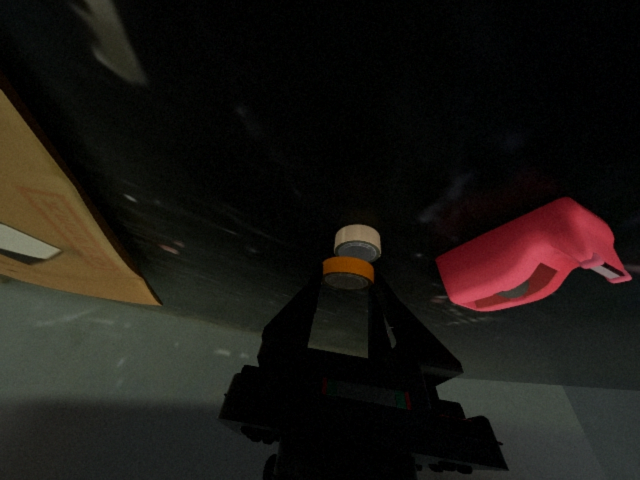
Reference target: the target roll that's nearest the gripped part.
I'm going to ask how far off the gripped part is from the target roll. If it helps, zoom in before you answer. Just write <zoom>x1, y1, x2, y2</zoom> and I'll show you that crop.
<zoom>300, 210, 410, 320</zoom>
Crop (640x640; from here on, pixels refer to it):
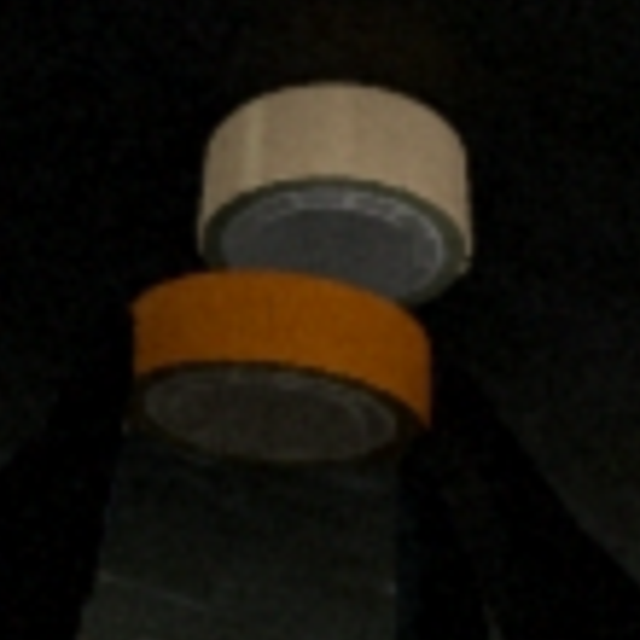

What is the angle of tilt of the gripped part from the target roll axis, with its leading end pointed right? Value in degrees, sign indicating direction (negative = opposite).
1.2

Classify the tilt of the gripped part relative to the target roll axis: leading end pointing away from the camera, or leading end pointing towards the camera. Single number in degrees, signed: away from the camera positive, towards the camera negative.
-4.6

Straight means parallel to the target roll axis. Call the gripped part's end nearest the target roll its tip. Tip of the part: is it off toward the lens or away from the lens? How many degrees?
Toward the lens, 4.6°

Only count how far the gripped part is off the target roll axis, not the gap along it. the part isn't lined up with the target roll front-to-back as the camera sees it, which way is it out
forward, toward the camera

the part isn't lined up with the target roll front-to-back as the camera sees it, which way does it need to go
back, away from the camera
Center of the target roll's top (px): (330, 252)
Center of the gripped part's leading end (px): (274, 337)
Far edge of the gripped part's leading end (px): (275, 391)
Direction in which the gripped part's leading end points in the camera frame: [0.14, -0.85, 0.51]
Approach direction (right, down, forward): [0.13, -0.81, 0.58]
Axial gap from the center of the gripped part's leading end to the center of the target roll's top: 19.6 mm
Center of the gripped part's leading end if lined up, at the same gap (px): (327, 364)
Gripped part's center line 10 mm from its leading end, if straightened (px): (270, 401)
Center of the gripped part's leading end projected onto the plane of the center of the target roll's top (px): (280, 224)
